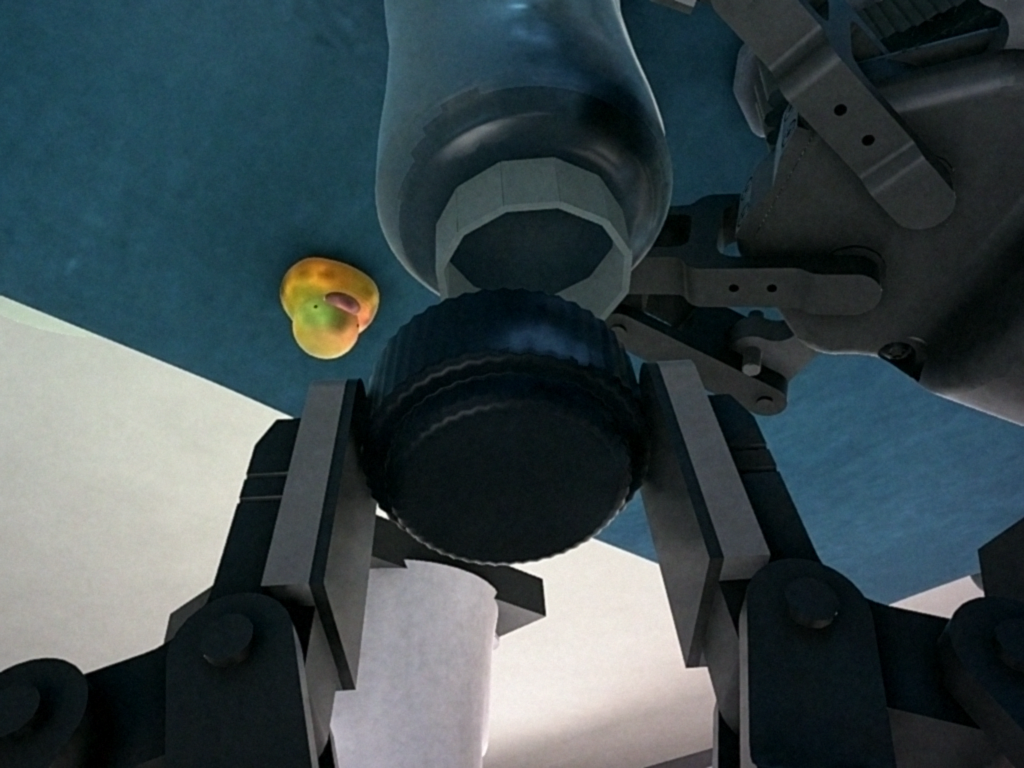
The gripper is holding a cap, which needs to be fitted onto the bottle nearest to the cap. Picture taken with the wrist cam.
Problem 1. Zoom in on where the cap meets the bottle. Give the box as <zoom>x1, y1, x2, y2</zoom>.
<zoom>230, 0, 800, 570</zoom>
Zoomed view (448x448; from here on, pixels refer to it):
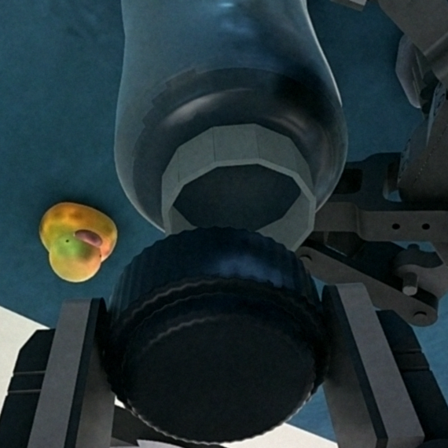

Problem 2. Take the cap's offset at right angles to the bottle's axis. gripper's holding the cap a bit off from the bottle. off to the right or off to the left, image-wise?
to the left

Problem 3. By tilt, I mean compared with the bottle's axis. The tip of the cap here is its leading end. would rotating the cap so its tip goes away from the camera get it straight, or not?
no

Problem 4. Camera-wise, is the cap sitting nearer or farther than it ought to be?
nearer
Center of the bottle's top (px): (238, 220)
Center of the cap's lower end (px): (214, 312)
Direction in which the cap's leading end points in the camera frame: [-0.05, -0.63, 0.77]

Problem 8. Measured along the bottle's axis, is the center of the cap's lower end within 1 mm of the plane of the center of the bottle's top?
No
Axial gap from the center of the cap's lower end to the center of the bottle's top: 27.4 mm
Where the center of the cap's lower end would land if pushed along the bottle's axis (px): (207, 217)
